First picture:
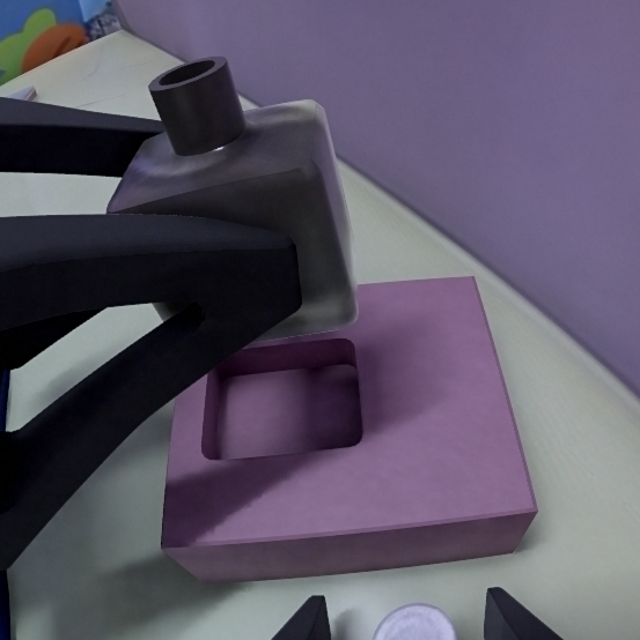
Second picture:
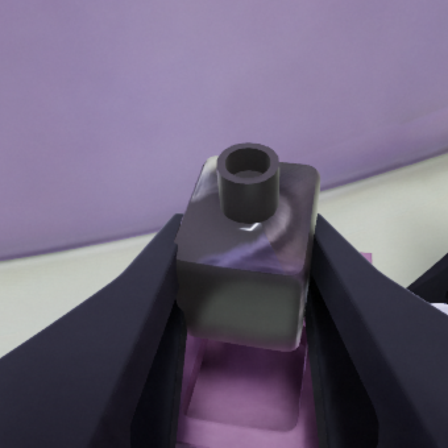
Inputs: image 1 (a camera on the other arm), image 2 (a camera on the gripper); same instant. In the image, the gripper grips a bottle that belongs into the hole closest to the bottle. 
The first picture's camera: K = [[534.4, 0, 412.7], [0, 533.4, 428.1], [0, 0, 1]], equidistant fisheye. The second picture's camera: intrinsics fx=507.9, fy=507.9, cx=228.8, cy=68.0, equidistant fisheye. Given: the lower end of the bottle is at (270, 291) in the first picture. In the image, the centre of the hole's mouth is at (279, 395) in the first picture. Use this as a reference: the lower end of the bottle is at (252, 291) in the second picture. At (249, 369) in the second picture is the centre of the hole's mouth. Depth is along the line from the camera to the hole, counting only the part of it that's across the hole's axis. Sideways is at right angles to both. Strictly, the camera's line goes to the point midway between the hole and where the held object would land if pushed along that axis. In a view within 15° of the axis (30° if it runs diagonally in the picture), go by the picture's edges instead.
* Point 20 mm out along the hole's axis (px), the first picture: (261, 338)
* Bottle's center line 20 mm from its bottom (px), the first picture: (239, 204)
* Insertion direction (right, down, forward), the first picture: [-0.02, 0.52, 0.86]
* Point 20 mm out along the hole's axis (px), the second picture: (250, 332)
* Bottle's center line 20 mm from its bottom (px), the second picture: (253, 239)
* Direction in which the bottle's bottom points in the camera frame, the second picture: [0.01, 0.86, 0.52]
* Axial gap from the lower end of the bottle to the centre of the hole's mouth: 32 mm
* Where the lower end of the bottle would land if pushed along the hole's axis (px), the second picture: (249, 357)
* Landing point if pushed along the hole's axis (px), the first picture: (297, 391)
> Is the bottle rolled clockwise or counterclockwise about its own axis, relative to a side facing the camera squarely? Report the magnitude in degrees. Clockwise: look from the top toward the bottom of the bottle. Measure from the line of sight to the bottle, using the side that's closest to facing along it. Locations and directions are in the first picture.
Clockwise, 17°
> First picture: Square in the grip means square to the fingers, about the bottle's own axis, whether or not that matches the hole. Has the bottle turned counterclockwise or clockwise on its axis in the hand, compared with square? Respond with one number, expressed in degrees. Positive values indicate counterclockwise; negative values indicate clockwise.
-12
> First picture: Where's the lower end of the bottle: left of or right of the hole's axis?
Right
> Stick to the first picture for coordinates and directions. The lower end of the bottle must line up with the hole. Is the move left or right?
Left
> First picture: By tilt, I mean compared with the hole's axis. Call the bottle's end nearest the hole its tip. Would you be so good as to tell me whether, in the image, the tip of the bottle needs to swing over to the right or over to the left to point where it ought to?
It needs to swing 4° over to the left.
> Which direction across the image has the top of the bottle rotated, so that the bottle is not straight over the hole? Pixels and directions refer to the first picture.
Left
